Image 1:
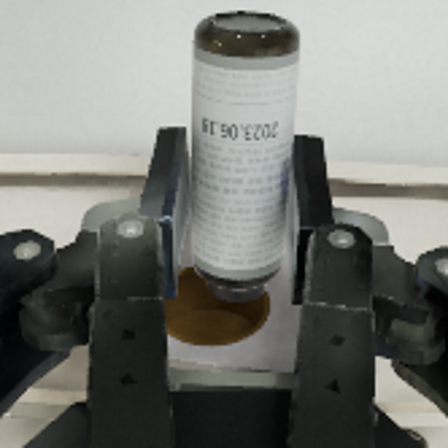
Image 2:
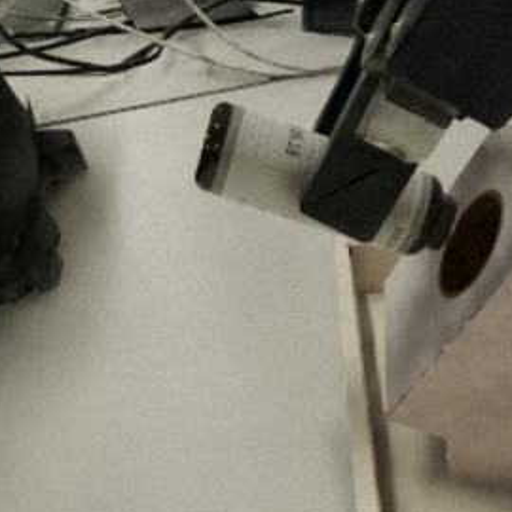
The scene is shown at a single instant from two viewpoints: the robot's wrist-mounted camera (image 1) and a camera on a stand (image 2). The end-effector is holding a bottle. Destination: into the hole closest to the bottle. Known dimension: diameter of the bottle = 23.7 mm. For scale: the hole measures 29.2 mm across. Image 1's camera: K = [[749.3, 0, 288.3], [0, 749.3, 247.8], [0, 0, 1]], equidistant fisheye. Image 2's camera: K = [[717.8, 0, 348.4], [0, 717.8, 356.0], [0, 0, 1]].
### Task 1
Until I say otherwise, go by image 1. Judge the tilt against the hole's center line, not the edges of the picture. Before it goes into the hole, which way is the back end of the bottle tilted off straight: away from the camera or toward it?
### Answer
The back end is tilted 6° away from the camera.

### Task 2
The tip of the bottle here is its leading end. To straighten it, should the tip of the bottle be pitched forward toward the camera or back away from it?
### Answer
The tip should be pitched back away from the camera.

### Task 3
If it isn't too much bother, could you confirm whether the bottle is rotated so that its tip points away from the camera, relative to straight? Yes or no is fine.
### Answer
No

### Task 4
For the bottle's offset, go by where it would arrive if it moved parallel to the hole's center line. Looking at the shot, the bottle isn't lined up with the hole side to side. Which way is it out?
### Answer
Right

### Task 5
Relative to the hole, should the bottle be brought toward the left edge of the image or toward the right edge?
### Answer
It should be brought toward the left edge.

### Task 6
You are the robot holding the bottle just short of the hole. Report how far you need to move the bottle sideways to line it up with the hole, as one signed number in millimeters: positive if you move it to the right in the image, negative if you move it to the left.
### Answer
-6.8 mm
